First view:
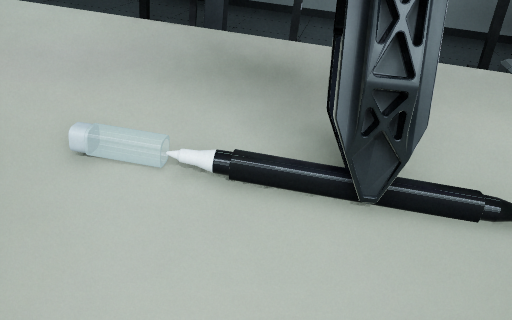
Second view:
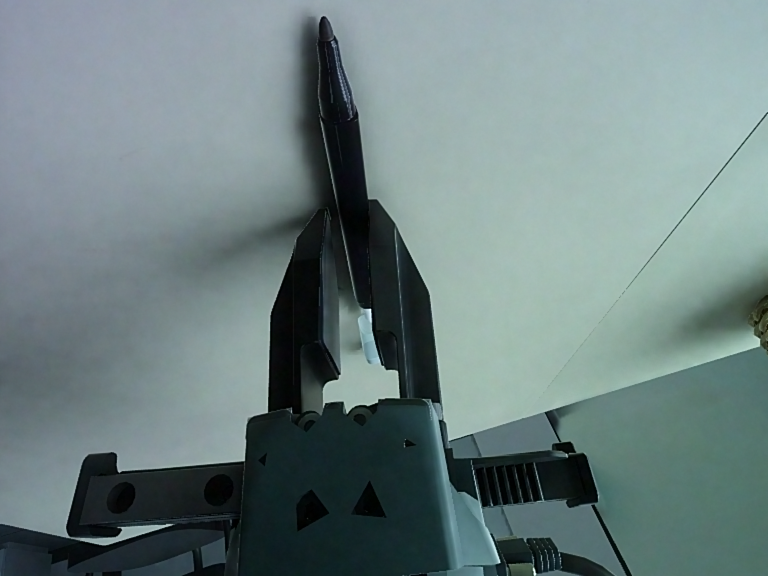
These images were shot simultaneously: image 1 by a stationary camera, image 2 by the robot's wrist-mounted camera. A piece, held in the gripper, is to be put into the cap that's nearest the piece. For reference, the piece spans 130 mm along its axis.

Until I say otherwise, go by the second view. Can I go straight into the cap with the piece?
Yes. It's lined up and straight, so guide it straight in.
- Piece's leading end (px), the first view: (165, 152)
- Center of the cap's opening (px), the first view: (164, 151)
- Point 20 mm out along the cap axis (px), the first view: (221, 160)
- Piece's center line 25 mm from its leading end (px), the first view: (236, 164)
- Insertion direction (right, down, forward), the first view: [-0.98, -0.16, 0.09]
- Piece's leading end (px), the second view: (370, 321)
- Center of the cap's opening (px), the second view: (370, 323)
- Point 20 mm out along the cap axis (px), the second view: (367, 299)
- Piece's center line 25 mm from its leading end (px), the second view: (366, 290)
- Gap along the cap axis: 0.5 mm
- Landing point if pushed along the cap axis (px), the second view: (370, 322)
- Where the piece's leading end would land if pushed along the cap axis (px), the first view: (164, 152)
